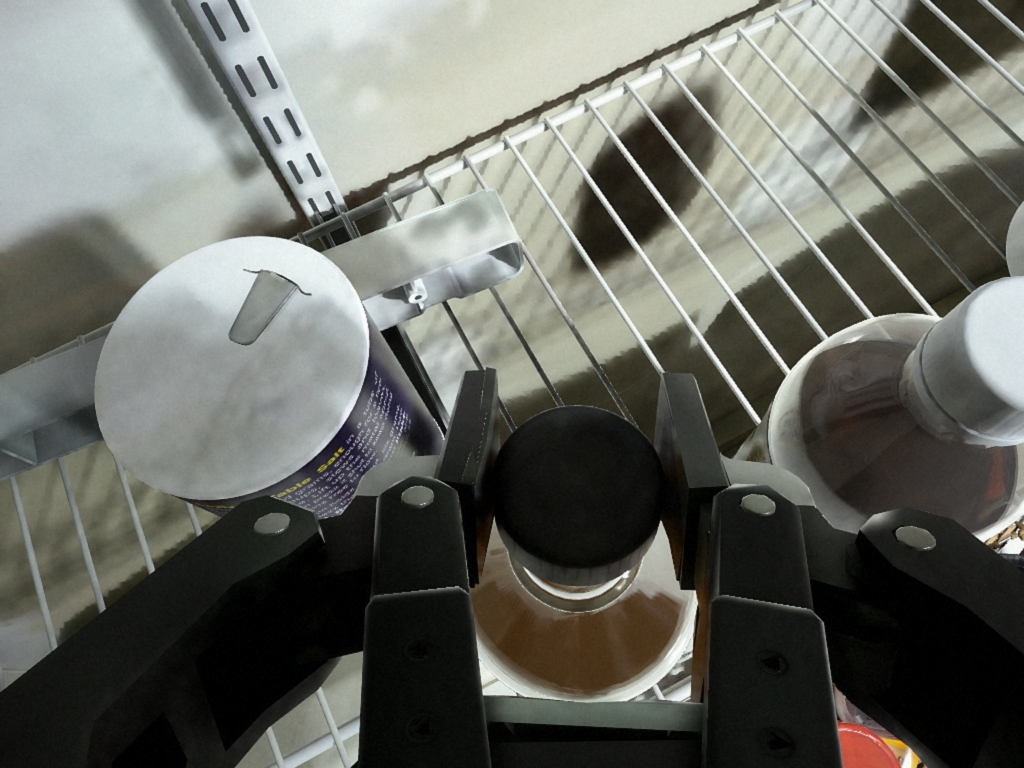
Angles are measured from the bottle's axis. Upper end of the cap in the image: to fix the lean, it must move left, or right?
left
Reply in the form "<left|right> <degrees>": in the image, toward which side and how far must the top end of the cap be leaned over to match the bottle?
left 2
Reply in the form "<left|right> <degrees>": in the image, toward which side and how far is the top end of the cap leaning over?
right 2
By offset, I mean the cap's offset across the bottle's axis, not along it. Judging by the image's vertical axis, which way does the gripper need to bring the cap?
Down
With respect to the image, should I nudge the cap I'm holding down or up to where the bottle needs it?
down
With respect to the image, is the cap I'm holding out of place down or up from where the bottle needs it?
up
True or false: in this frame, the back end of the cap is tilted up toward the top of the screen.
True
